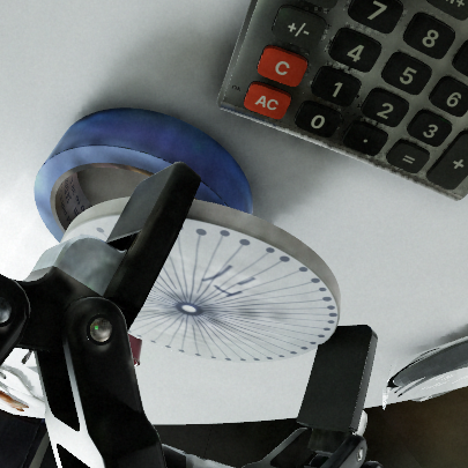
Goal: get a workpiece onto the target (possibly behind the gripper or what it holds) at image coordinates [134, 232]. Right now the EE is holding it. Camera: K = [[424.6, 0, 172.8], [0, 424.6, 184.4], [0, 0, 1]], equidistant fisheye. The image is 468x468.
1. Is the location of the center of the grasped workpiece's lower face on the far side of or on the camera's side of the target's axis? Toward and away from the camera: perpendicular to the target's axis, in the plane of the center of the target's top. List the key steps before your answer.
Leading end at (197,289), target at (134,232)
Gap along the axis ≈ 27.0 mm
Pushed straight on, it lands at (212,233)
Its miss has a component of 25.1 px towards the camera
Scale that way ≈ 1.43 px/mm
Offset = 25.1 / 1.43 = 17.6 mm
Answer: Camera's side
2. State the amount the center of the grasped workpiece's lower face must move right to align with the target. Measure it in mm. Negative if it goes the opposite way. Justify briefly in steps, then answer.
Leading end at (197,289), target at (134,232)
Gap along the axis ≈ 27.0 mm
Pushed straight on, it lands at (212,233)
Its miss has a component of 74.2 px right
Scale that way ≈ 2.41 px/mm
Offset = 74.2 / 2.41 = 30.8 mm
Answer: -30.8
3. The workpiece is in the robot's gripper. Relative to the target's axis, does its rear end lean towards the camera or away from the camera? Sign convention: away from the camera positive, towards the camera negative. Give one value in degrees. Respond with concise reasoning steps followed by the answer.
If it were straight, the workpiece would be seen about 60° from end-on
It's seen about 62° from end-on
Its rear end leans 62 - 60 = 2° away from the camera, so its leading end points towards the camera
Answer: 2
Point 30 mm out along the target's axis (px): (110,290)
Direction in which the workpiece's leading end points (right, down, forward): [0.27, -0.71, 0.65]
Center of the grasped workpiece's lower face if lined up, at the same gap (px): (113,283)
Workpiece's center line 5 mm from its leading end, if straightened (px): (194,301)
